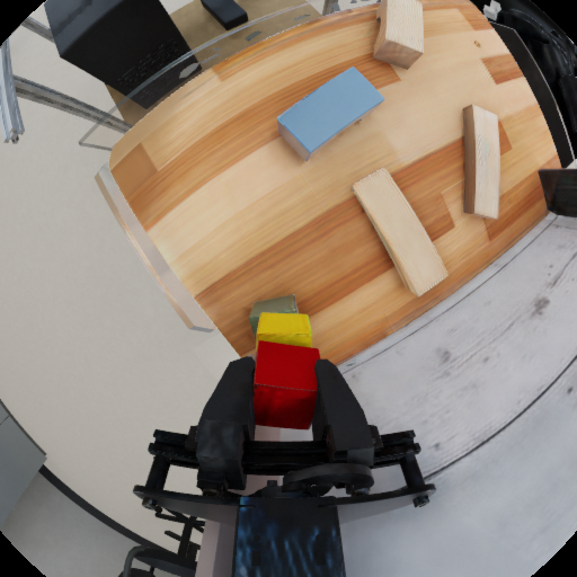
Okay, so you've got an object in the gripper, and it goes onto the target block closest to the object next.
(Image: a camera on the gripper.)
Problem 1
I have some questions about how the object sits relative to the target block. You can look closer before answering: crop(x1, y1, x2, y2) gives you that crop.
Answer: crop(250, 300, 370, 420)
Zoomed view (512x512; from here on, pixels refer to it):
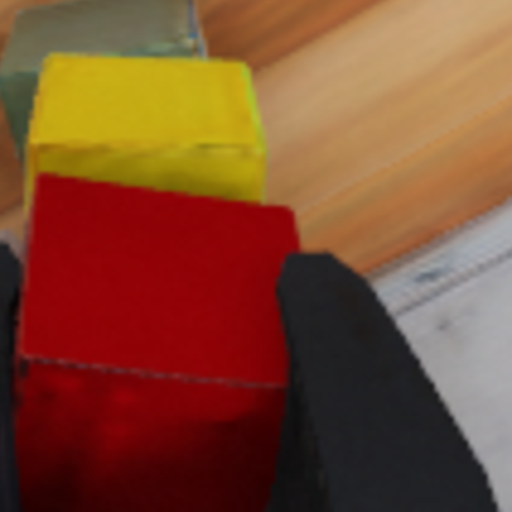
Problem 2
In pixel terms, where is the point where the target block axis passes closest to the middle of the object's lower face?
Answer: [143, 277]
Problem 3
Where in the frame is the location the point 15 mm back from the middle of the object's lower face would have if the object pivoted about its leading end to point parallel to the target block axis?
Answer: [143, 356]
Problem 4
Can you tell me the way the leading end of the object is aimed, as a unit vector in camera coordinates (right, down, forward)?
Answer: [-0.02, -0.42, 0.91]
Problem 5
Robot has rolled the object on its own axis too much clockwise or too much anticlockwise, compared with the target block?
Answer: clockwise
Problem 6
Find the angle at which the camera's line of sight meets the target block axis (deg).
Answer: 32.4
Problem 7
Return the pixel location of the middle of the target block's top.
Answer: [143, 250]
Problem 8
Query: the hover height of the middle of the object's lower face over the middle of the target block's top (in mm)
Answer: 6.1
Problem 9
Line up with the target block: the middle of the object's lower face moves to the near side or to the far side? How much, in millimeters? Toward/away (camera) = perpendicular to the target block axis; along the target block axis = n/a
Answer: 0.3 mm to the near side
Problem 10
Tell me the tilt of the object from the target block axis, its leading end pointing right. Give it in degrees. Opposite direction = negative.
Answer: -0.4
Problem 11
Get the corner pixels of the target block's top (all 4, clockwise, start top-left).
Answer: [25, 141], [271, 150], [251, 345], [27, 338]
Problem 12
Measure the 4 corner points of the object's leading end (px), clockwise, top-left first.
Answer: [34, 169], [294, 205], [237, 371], [6, 342]
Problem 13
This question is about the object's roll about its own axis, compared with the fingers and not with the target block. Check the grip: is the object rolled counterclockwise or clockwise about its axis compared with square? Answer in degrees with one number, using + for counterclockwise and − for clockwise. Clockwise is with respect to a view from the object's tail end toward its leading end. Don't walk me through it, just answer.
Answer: -9.6
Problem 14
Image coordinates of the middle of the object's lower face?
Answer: [143, 279]
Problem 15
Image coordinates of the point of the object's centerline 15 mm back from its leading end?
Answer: [144, 370]
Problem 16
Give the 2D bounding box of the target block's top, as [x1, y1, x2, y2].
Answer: [25, 141, 271, 345]
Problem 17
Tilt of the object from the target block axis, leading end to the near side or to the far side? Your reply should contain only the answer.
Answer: Near side
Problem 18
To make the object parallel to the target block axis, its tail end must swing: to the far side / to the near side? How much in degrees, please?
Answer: 8.1 degrees to the near side
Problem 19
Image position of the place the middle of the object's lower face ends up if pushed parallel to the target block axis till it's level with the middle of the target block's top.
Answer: [143, 252]
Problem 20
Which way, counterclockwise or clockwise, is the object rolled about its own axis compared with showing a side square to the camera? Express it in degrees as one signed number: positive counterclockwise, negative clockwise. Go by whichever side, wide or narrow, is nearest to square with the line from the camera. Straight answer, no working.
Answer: -11.0
